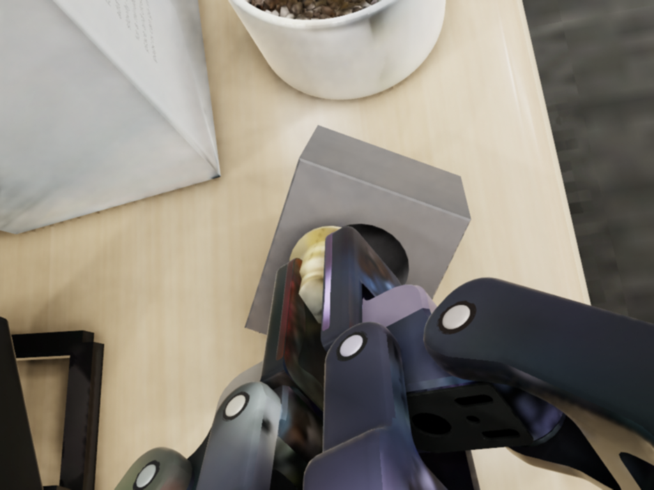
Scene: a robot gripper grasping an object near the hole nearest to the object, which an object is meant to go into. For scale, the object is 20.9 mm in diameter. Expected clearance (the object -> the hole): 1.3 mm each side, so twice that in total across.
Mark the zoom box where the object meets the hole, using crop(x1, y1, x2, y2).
crop(170, 160, 430, 420)
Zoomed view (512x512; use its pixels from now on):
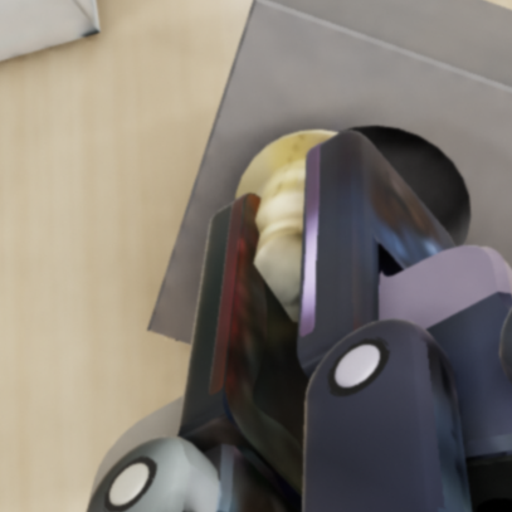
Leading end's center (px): (319, 212)
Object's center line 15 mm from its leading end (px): (297, 253)
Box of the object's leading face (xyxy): [236, 130, 404, 290]
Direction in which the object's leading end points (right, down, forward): [0.17, -0.27, 0.95]
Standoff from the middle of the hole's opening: 3.3 mm
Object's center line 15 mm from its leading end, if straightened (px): (304, 272)

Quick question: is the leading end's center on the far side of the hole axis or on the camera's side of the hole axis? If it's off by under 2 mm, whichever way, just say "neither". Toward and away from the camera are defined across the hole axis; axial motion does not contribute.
neither

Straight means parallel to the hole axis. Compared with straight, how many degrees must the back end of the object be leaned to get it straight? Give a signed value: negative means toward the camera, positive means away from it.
+8°

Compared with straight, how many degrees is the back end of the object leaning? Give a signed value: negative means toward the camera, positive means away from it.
-8°

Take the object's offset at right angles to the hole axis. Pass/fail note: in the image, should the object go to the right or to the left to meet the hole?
To the right

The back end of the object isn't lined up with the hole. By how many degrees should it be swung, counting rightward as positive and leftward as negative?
+4°
